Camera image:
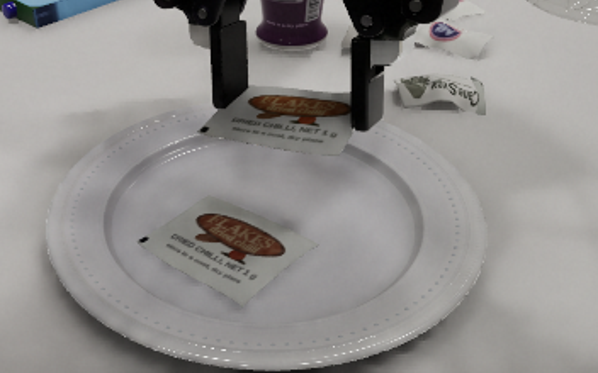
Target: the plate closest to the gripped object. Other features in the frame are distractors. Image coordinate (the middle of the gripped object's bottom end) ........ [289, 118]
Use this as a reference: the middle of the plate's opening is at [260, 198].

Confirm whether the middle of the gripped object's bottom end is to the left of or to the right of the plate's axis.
right
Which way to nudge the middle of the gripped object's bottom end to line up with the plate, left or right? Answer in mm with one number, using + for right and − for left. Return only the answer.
-12
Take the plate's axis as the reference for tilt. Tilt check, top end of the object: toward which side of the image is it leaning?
Left
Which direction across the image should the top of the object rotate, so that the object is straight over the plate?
Right
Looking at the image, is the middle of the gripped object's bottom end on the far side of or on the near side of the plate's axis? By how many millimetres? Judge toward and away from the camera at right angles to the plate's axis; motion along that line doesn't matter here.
3 mm to the far side
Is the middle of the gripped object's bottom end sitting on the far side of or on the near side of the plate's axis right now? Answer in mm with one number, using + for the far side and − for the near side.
3
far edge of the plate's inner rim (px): [263, 103]
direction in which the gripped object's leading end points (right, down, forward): [0.19, 0.86, 0.46]
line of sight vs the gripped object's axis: 60°
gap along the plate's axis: 40 mm
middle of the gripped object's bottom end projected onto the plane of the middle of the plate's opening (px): [288, 195]
